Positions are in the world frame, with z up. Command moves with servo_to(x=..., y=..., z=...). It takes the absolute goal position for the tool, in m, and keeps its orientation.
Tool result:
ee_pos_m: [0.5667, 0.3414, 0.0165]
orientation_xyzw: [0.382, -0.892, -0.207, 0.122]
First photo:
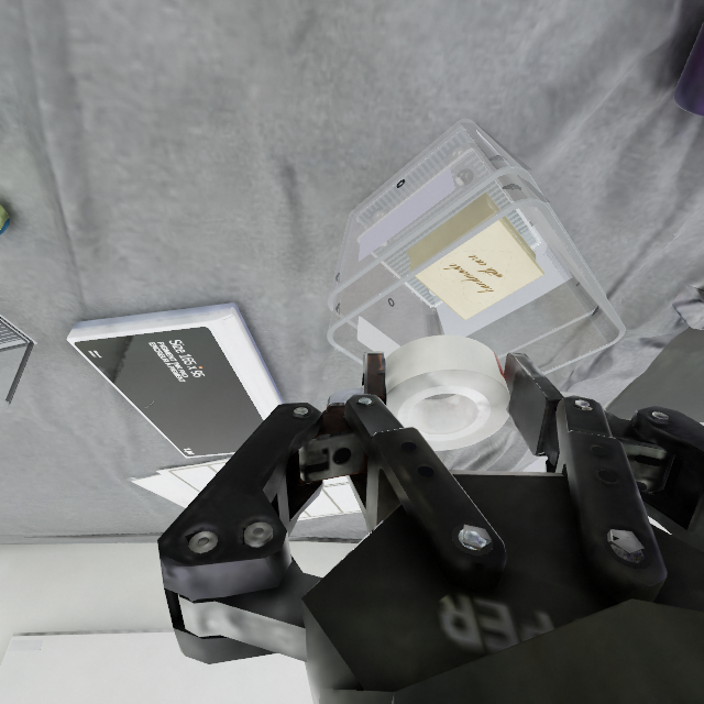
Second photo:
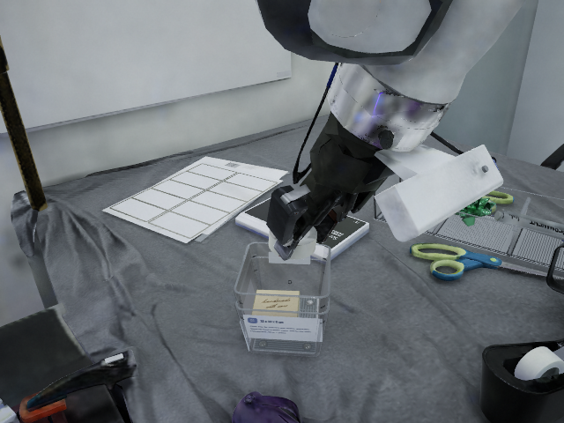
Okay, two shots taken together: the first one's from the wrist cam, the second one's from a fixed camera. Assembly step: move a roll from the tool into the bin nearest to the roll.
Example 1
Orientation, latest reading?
[0.382, -0.892, -0.207, 0.122]

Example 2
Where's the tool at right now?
[0.5667, 0.3414, 0.0165]

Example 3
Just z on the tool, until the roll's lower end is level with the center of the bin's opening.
servo_to(x=0.5667, y=0.3414, z=0.0004)
